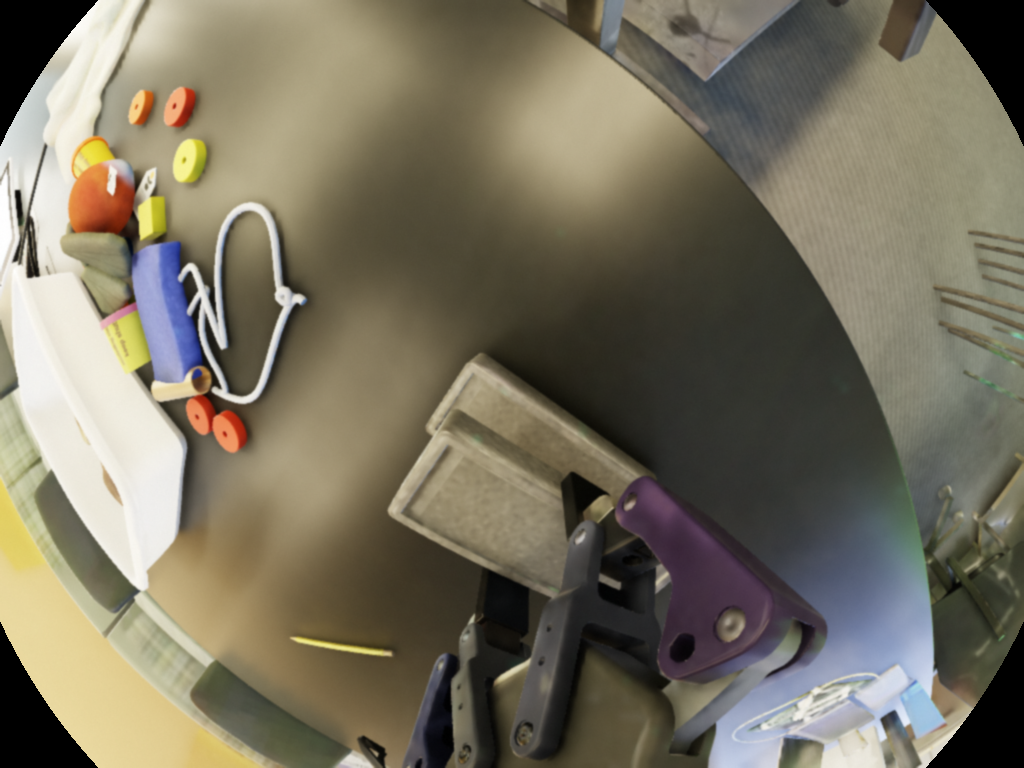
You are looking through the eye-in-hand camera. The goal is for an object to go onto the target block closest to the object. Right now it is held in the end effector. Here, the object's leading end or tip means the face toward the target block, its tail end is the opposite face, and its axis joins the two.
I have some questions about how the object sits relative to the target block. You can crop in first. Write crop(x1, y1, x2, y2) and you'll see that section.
crop(350, 300, 760, 710)
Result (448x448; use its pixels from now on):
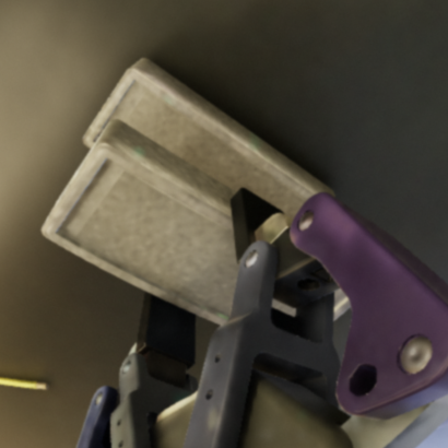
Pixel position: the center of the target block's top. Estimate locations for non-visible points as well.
[215, 182]
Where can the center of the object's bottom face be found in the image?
[211, 232]
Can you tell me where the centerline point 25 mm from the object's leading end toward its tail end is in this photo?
[214, 271]
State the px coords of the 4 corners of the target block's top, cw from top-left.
[130, 64], [346, 215], [281, 273], [78, 142]
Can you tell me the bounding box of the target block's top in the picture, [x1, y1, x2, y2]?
[78, 64, 346, 273]
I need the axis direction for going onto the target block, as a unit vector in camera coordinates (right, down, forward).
[0.16, -0.34, 0.93]
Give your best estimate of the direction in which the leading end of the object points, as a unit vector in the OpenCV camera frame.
[0.02, -0.32, 0.95]
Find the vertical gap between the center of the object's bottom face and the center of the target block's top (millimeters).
25 mm
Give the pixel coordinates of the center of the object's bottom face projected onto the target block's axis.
[210, 214]
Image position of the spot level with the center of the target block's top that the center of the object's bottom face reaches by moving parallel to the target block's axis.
[216, 200]
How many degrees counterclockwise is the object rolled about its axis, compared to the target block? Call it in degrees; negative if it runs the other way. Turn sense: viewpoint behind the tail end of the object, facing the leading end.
0
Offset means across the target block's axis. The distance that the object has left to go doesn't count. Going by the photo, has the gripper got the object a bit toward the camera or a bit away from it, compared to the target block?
A bit away from the camera, 10 mm.
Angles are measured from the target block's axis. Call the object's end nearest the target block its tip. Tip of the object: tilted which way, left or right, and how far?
7° to the left
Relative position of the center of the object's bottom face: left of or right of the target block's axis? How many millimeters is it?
Right, 2 mm
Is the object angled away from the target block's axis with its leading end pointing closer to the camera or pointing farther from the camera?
Farther
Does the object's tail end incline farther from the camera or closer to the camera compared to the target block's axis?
Closer
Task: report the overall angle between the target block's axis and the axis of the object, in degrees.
8°
